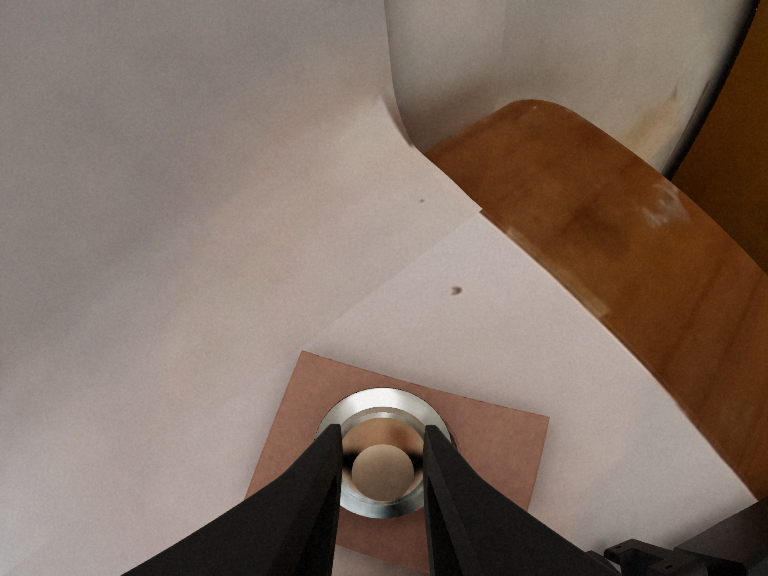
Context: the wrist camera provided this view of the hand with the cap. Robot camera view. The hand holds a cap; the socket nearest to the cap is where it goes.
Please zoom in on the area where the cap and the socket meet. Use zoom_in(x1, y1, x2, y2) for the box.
zoom_in(300, 350, 520, 570)
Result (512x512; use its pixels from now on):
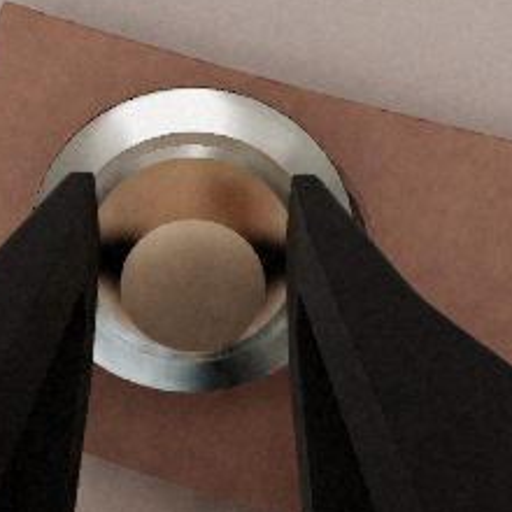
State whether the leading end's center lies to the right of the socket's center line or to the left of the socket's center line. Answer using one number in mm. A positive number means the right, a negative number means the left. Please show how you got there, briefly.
Leading end at [192, 243], socket at [247, 252]
Gap along the axis ≈ 39.3 mm
Pushed straight in, it lands at [213, 255]
Its miss has a component of 34.2 px to the left
Scale that way ≈ 5.47 px/mm
Offset = 34.2 / 5.47 = 6.3 mm
Final answer: -6.3
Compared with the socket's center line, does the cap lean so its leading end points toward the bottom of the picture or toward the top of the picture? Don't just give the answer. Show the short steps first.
Leading end at [192, 243]
20 mm back along its center line: [192, 286]
If it were straight, that would be at [175, 233]
The difference has a component of 52.8 px toward the bottom of the picture
At about 8.12 px/mm, that's 52.8 / 8.12 = 6.5 mm
Its upper end leans asin(6.5 / 20) = 19° that way, so its leading end points toward the top of the picture
Final answer: up
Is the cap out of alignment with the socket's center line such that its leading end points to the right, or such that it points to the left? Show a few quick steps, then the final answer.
Leading end at [192, 243]
20 mm back along its center line: [192, 286]
If it were straight, that would be at [175, 233]
The difference has a component of 16.2 px to the right
At about 8.36 px/mm, that's 16.2 / 8.36 = 1.9 mm
Its upper end leans asin(1.9 / 20) = 5° that way, so its leading end points to the left
Final answer: left
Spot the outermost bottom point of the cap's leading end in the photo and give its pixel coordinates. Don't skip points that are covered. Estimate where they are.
[191, 386]
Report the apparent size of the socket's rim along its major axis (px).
255 px
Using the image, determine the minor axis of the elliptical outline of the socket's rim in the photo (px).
245 px
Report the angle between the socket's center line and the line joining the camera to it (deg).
3°
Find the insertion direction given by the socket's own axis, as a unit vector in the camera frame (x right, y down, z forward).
[0.09, 0.47, 0.88]
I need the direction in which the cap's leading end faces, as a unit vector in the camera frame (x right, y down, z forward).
[-0.01, 0.16, 0.99]
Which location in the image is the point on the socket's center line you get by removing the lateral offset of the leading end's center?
[236, 240]
